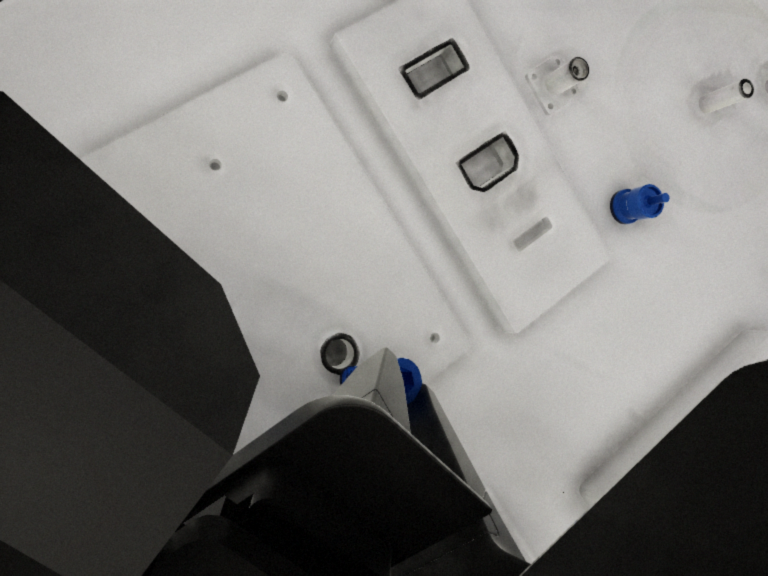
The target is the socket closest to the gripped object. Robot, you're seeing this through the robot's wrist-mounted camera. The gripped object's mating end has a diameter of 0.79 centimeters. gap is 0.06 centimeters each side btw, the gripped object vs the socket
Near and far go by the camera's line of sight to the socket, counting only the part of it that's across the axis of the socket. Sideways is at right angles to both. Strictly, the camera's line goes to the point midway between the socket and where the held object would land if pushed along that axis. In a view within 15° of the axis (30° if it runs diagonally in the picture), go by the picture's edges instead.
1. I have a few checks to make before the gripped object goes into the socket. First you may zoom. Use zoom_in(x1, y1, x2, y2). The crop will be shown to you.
zoom_in(290, 290, 430, 430)
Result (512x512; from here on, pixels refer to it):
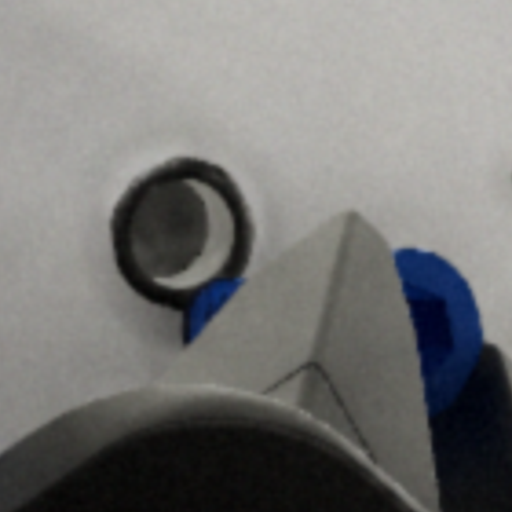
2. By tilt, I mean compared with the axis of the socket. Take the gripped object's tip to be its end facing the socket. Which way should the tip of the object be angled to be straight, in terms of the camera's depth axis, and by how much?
Away from the camera, 12°
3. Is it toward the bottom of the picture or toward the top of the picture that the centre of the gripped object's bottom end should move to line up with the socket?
up
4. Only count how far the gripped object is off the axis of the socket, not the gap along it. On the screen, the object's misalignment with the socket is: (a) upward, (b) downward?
(b) downward
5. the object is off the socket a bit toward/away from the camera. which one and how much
away, 5 mm
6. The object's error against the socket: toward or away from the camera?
Away
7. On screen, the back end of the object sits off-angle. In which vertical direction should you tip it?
Down
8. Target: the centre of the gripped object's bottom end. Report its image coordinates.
(221, 326)
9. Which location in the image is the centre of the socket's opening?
(183, 233)
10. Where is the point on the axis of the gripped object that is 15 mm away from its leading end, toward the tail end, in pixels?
(319, 330)
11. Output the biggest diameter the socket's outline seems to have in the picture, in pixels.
110
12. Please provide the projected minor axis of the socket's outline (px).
104
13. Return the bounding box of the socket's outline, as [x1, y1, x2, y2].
[130, 179, 235, 288]
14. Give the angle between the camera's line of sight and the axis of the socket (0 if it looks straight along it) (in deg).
15
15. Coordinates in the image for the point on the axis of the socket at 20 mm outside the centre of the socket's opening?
(249, 253)
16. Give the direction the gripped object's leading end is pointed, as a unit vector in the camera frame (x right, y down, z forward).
[-0.55, 0.11, 0.83]
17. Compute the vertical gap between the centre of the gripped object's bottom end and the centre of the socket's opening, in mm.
5
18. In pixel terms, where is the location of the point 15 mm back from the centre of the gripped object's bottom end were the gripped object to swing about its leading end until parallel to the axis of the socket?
(274, 349)
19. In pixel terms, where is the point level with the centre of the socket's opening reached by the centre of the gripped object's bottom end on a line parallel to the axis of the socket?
(207, 320)
